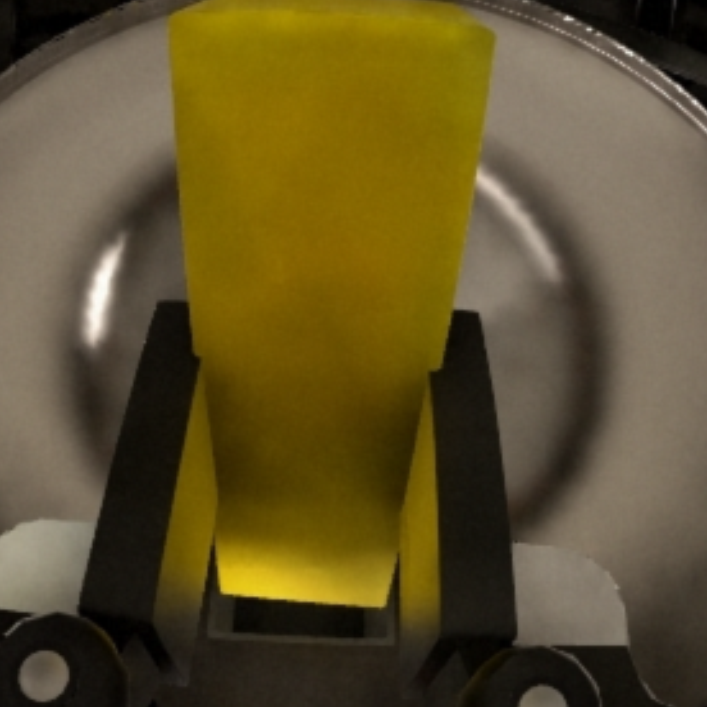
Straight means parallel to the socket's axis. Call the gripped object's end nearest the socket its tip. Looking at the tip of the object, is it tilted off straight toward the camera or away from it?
Toward
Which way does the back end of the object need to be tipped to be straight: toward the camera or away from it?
The back end needs to be tipped toward the camera.
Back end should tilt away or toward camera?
toward
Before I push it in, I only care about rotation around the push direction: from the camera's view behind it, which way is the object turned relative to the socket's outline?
Clockwise
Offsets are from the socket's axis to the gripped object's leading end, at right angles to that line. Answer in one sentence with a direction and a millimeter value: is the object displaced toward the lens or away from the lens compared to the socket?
It is displaced 1.9 mm toward the lens.
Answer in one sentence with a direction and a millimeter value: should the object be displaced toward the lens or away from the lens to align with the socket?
It should be displaced 1.9 mm away from the lens.
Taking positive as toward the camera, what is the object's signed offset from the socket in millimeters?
+1.9 mm
